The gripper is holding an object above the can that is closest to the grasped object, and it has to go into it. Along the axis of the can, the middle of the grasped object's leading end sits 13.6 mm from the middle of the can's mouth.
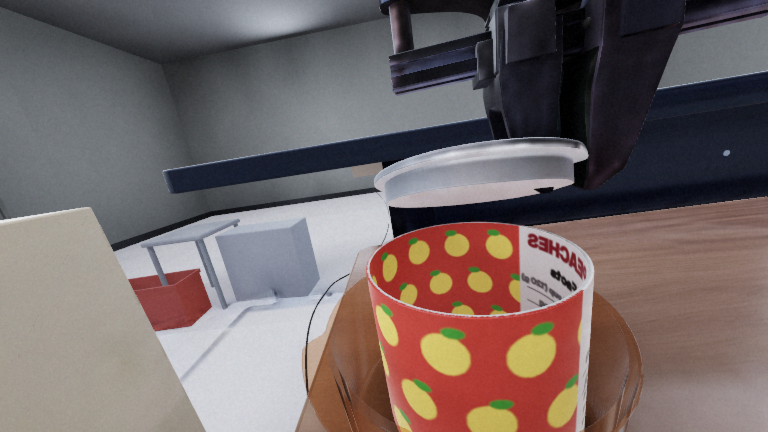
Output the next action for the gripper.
Swing the object's tail end 18.4 degrees nearer to the camera, pivoting on its leading end. Shift the object 2.8 mm to the left and 15.7 mm nearer to the camera. Then push it straight in.
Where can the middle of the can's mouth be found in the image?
[464, 252]
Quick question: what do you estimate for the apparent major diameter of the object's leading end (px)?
189 px
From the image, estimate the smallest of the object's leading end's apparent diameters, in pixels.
19 px
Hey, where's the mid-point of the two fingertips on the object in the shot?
[556, 183]
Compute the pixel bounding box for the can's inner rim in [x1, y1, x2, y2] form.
[369, 222, 587, 315]
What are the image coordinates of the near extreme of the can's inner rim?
[466, 315]
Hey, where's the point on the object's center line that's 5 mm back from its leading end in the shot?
[468, 184]
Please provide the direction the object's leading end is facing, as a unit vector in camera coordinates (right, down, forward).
[0.08, 1.00, -0.06]
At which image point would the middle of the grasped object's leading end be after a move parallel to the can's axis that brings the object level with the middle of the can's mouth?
[471, 234]
